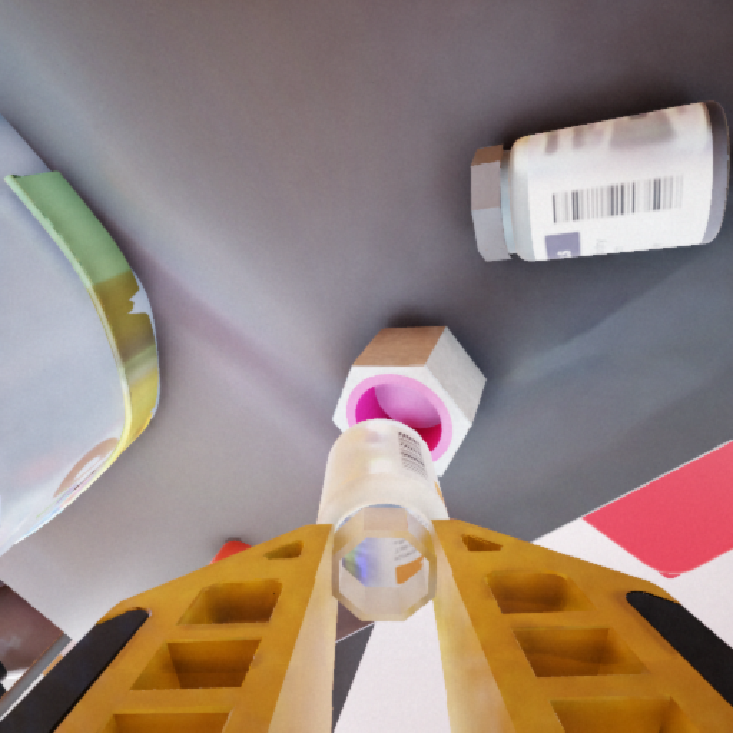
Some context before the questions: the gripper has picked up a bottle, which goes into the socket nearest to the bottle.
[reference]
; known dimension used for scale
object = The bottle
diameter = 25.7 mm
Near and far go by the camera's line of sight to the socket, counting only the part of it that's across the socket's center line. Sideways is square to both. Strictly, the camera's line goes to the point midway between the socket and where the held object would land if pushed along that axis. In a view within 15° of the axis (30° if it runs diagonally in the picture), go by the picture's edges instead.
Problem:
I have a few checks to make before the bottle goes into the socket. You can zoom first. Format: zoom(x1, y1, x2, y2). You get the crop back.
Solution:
zoom(150, 283, 600, 733)
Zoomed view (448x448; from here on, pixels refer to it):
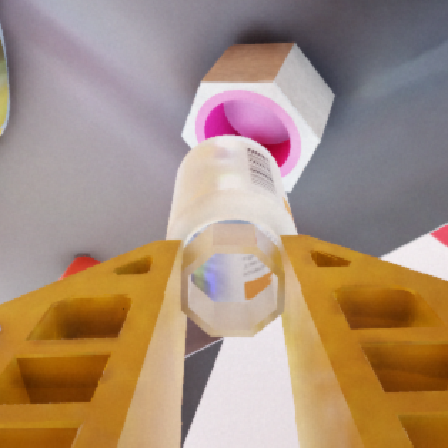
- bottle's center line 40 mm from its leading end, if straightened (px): (157, 316)
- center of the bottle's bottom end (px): (228, 182)
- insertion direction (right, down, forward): [0.34, -0.45, 0.82]
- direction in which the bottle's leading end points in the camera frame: [0.00, -0.25, 0.97]
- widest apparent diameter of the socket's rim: 91 px
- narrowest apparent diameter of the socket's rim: 71 px
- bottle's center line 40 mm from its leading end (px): (233, 285)
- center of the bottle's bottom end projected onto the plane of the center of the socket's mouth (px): (262, 118)

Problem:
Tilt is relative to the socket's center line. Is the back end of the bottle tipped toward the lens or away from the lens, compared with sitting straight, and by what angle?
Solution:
Toward the lens, 21°

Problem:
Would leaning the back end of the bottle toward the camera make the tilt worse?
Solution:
Yes

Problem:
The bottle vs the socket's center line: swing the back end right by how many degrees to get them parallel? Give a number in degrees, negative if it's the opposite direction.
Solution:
-13

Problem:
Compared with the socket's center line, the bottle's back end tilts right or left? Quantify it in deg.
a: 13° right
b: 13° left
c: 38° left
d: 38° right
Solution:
a
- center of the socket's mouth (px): (246, 138)

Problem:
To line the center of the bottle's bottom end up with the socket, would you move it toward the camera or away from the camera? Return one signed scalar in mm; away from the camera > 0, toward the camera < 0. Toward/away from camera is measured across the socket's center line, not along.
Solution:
+9.6

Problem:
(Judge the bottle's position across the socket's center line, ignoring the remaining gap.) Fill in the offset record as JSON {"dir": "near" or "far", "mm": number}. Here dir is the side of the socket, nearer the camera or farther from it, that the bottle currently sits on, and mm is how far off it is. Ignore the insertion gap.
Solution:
{"dir": "near", "mm": 9.6}
